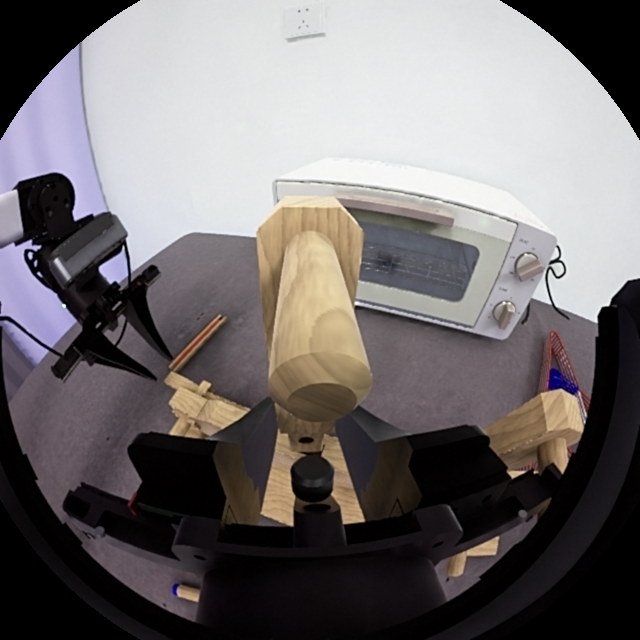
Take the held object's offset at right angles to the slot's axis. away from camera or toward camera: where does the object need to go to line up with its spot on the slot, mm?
away from camera, 2.7 mm
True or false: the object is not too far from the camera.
True
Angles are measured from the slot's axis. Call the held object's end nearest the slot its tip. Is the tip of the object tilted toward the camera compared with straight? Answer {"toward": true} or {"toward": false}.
{"toward": true}
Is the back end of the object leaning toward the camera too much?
No
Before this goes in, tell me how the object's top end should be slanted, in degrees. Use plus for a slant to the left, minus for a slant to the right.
+5°
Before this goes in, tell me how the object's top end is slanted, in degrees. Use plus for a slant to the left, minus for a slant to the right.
-5°
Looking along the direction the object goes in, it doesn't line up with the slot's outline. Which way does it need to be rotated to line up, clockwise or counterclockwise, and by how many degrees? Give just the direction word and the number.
clockwise 22
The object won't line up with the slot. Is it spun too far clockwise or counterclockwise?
It's spun 22° too far counterclockwise.
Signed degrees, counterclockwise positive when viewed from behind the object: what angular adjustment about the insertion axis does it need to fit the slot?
-22
